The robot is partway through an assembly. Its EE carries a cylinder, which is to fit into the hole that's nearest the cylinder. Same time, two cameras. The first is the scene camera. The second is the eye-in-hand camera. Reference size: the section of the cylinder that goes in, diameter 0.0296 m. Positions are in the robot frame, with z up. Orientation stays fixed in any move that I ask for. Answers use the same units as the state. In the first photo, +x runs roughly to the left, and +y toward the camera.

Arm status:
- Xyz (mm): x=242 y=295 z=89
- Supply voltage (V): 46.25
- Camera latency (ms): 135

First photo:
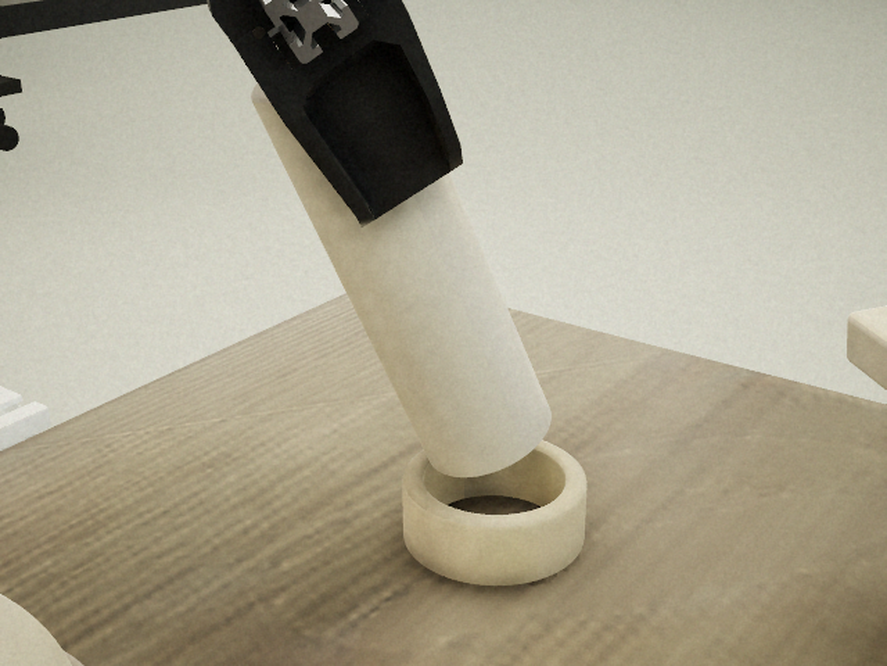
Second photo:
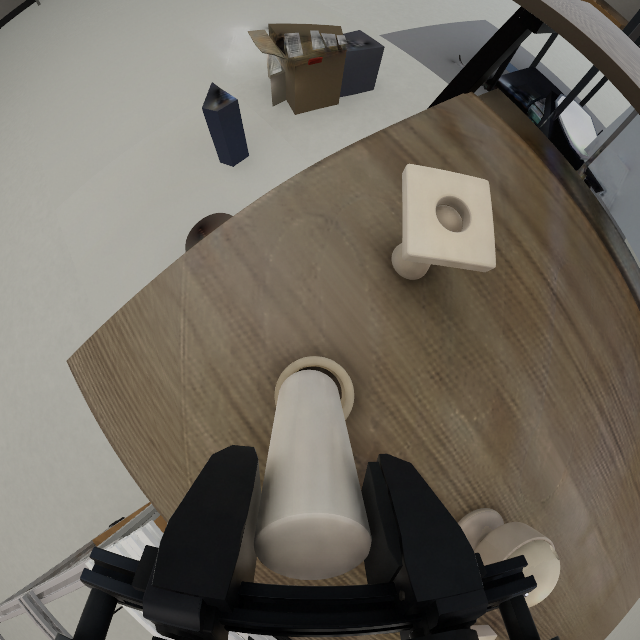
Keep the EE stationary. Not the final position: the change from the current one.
x=0 y=0 z=0
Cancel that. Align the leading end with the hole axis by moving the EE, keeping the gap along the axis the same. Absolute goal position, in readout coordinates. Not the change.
x=241 y=298 z=89
